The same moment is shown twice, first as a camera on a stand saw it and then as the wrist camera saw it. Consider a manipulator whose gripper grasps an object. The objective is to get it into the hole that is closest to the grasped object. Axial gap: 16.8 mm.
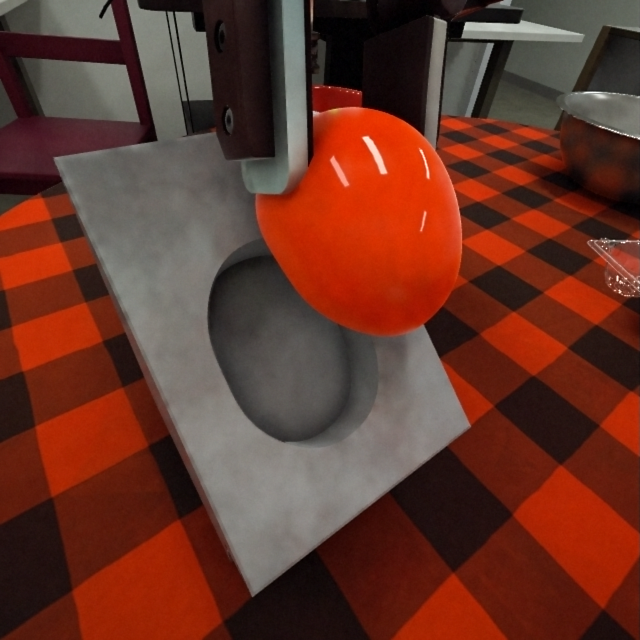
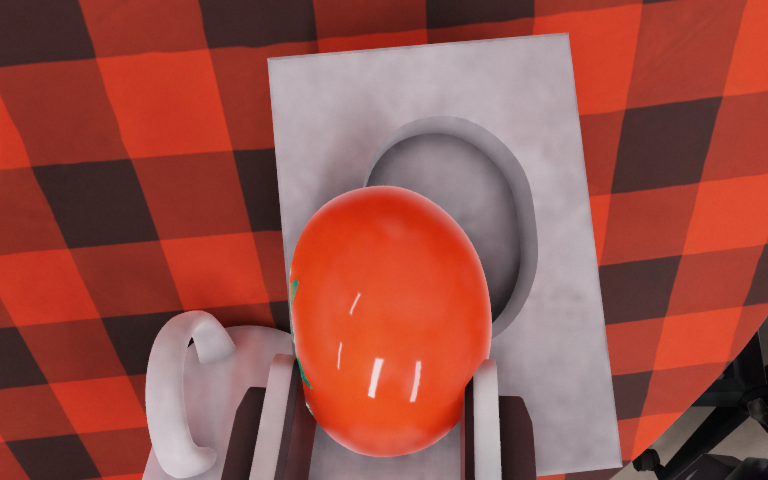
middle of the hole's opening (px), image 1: (298, 339)
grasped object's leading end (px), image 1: (348, 236)
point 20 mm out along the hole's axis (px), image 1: (328, 326)
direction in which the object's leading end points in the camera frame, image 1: [-0.27, 0.40, 0.88]
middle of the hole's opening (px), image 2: (449, 231)
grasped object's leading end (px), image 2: (388, 315)
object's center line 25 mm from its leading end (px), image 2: (399, 354)
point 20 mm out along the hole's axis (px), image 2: (461, 223)
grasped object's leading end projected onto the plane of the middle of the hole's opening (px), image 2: (386, 312)
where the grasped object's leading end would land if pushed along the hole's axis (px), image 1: (323, 257)

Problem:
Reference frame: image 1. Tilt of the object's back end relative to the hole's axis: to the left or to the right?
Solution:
left

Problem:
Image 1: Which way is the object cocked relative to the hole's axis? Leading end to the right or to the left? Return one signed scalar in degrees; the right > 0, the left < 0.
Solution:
7

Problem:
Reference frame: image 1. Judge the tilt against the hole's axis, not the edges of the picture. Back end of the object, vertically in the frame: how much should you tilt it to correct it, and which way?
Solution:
12°, down

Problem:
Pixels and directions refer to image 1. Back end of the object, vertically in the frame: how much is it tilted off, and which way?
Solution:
12°, up

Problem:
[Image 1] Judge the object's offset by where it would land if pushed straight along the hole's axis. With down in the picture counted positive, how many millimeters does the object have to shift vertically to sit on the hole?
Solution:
26 mm

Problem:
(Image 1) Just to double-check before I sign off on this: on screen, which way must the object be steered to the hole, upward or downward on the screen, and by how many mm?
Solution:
Downward, 26 mm

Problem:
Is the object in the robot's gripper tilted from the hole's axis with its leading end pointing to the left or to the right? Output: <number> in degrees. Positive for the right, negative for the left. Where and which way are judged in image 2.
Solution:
-3

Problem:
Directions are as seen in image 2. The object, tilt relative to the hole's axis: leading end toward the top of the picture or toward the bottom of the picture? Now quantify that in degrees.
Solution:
up, 14 degrees
